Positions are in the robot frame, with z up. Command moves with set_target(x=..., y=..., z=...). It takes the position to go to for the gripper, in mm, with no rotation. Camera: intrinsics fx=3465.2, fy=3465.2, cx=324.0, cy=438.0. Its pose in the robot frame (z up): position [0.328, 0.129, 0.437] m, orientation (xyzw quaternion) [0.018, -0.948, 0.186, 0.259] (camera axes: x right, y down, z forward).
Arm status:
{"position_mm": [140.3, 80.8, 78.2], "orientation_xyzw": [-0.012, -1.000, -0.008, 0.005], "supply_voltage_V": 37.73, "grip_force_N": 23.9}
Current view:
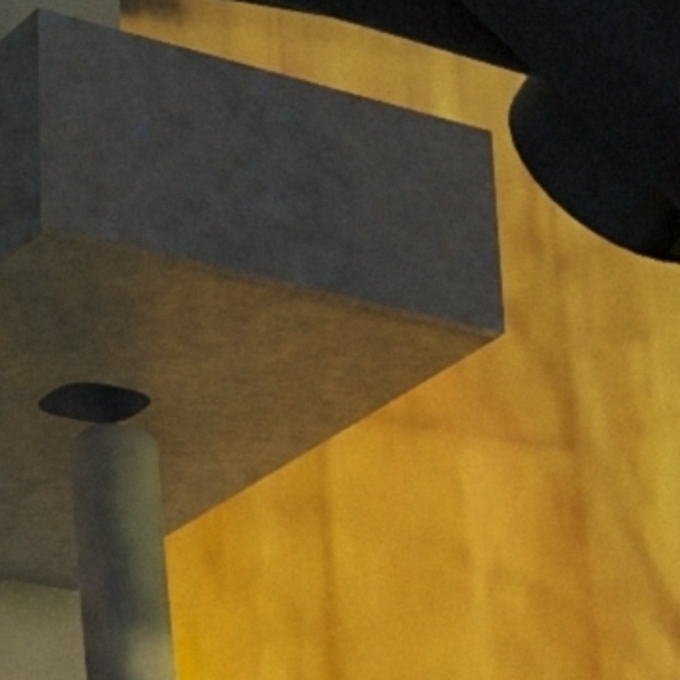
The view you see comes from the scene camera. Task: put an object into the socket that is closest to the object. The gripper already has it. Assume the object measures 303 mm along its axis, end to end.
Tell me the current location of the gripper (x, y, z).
[140.3, 80.8, 78.2]

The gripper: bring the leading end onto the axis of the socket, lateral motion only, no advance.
set_target(x=141.7, y=80.8, z=76.3)
